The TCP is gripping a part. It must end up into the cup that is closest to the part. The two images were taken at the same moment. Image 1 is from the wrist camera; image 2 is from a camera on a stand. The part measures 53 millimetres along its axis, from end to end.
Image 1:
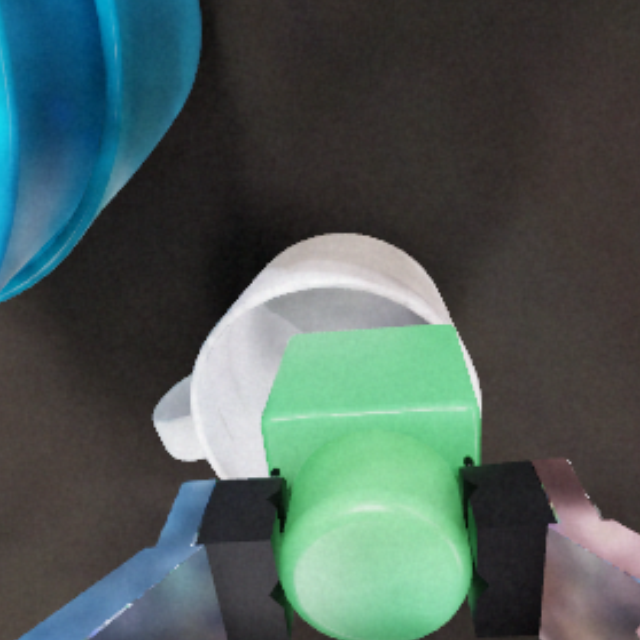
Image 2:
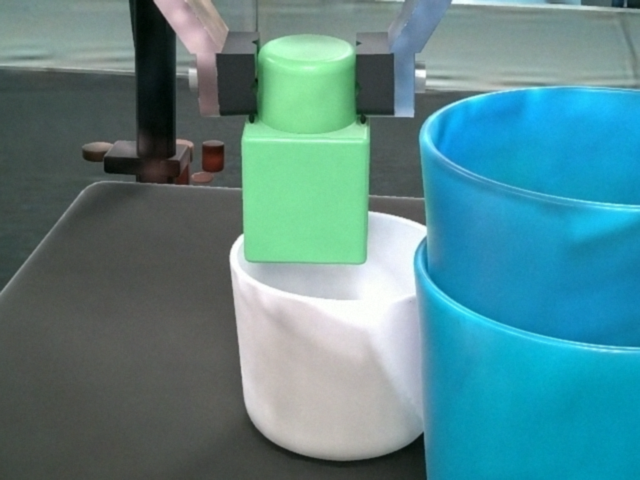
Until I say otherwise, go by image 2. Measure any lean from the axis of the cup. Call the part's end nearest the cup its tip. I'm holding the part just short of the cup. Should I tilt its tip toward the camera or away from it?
Toward the camera.
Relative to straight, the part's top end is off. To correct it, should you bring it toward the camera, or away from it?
away
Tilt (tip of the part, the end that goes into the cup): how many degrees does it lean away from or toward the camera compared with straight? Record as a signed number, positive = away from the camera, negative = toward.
4°
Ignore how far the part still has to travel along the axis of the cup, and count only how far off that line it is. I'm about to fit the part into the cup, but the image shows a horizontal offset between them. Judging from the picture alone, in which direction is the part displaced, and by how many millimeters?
Left, 10 mm.
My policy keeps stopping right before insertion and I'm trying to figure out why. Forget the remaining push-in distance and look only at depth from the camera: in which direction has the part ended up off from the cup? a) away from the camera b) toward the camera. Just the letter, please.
b
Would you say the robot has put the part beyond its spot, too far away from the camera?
No
